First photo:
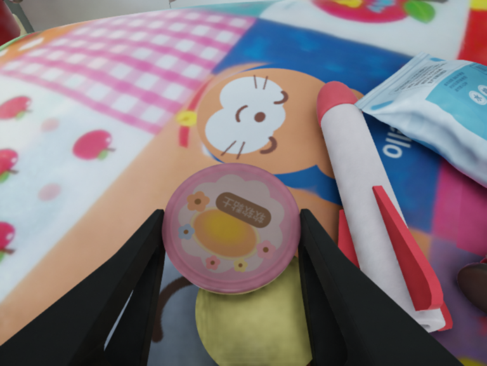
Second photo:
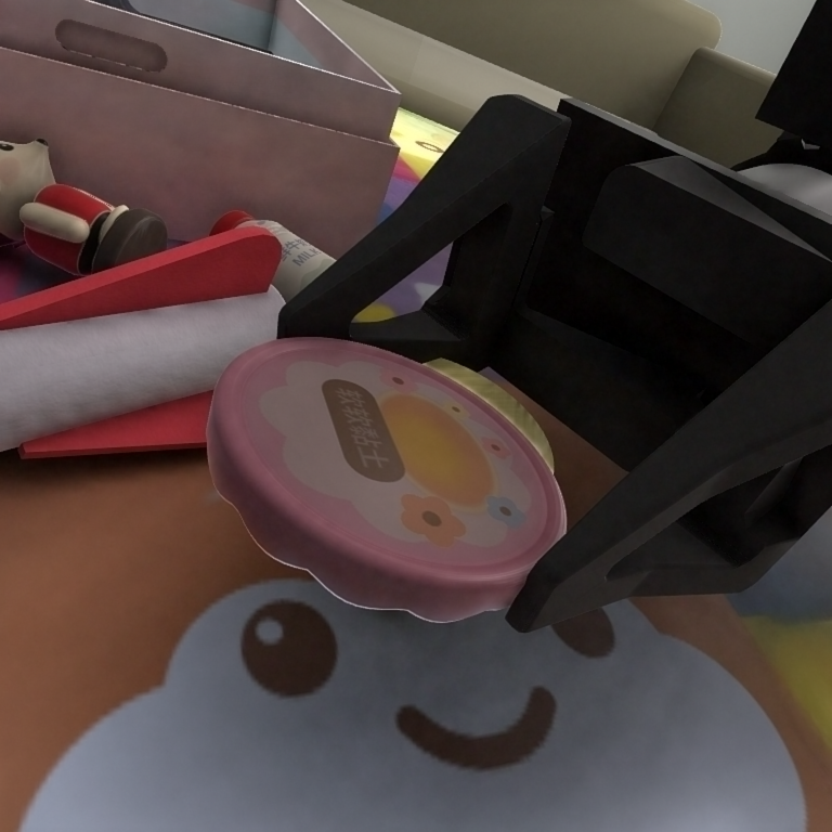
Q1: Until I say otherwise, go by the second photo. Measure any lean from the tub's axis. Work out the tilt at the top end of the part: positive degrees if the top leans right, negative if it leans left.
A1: +2.7°
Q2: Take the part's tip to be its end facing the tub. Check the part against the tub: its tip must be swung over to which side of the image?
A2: Right
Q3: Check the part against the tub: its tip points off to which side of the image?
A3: Left
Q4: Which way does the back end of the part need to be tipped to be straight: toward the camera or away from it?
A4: The back end needs to be tipped toward the camera.
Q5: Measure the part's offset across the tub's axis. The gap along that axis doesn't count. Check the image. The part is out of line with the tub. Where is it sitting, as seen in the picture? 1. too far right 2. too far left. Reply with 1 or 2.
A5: 2
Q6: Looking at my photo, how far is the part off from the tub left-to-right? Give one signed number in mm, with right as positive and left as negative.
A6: -5.4 mm
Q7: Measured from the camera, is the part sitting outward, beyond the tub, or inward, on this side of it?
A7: Inward
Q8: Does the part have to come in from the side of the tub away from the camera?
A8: No
